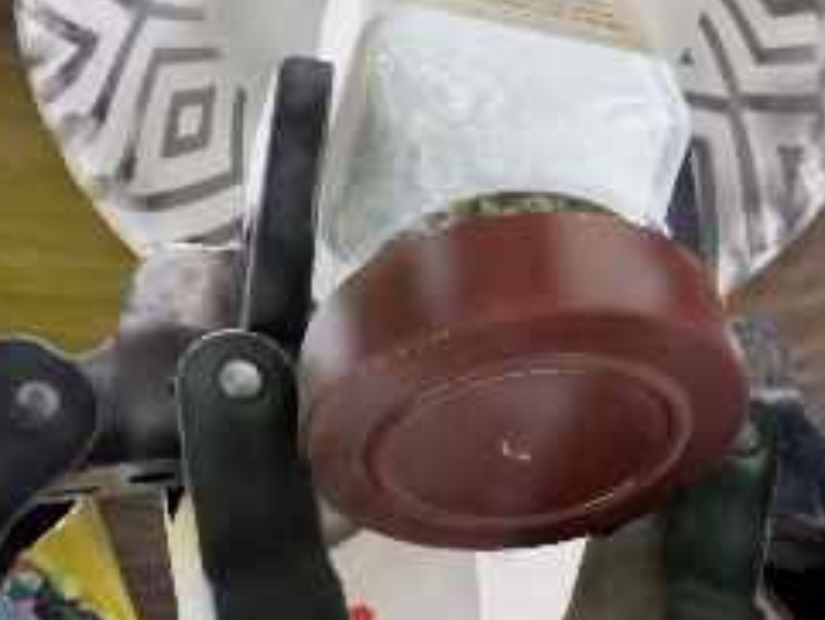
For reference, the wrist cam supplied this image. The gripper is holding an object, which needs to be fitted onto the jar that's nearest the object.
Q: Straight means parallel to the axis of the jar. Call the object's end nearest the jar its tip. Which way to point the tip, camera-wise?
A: Away from the camera.

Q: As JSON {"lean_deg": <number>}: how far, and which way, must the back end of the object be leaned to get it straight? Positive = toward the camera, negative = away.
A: {"lean_deg": 8.9}

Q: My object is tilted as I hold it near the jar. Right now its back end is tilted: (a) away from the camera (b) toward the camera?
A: a
